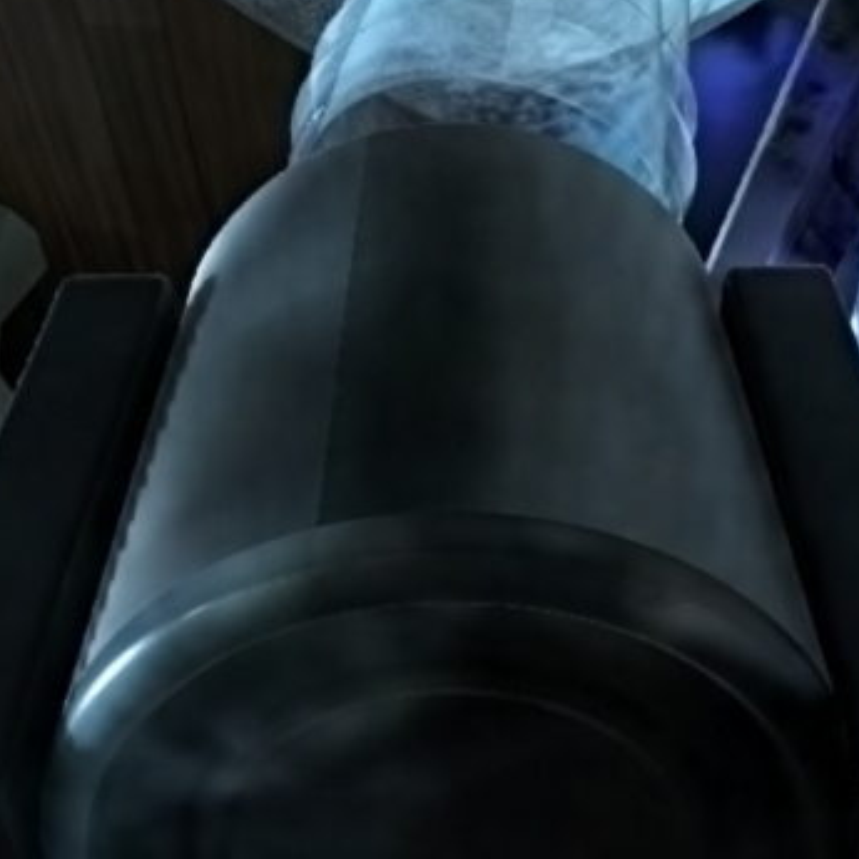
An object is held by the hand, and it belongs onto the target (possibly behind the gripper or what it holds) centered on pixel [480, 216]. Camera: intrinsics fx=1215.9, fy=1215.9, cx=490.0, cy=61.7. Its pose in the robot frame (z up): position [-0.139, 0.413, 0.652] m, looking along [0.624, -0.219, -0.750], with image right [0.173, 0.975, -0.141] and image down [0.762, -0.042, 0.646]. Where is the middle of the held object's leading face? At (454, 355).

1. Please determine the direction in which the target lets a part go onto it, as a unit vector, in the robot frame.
[0.00, 0.00, -1.00]
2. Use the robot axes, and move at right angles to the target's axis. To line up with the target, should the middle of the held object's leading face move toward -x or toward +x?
-x
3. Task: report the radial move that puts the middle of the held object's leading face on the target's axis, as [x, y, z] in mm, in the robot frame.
[-2.6, 0.7, 0.0]
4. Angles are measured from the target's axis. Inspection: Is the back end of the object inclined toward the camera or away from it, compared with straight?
The back end is inclined 19° toward the camera.
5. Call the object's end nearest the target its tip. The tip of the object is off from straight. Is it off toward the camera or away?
away
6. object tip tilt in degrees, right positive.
-6
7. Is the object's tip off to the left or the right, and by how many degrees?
The left, 6°
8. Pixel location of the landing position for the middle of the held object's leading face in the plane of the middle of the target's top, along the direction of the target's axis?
(477, 236)
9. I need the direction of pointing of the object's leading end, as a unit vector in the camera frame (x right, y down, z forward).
[-0.02, -0.38, 0.92]
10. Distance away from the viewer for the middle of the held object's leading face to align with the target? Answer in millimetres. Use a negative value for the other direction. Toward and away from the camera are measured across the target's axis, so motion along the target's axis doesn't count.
-2.7
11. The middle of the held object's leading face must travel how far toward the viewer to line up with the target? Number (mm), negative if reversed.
2.7
